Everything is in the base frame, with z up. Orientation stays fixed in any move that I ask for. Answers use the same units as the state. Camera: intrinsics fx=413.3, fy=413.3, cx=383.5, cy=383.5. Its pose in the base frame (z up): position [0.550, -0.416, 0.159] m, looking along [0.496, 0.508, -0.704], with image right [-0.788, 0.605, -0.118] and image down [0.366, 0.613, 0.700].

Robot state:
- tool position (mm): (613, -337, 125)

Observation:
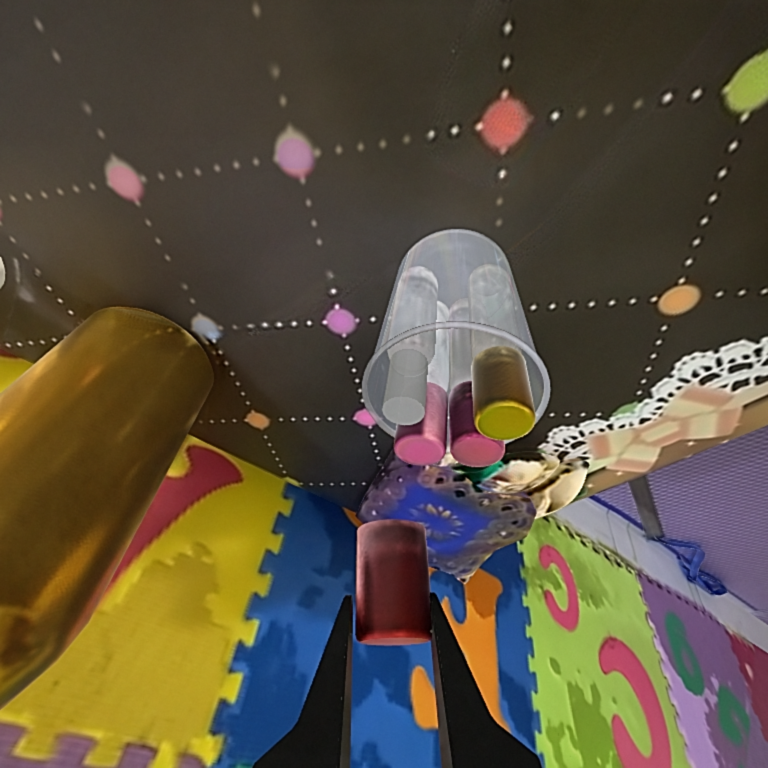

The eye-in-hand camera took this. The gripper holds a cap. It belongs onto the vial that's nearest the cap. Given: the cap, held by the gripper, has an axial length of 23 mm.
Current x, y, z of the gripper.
(613, -337, 125)
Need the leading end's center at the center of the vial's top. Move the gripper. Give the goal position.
(609, -342, 91)
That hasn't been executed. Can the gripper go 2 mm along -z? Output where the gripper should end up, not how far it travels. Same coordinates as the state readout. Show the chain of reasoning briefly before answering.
Now at (613, -337, 125)
Move by (0, 0, -2)
x: 613 + 0 = 613
y: -337 + 0 = -337
z: 125 - 2 = 123
Answer: (613, -337, 123)
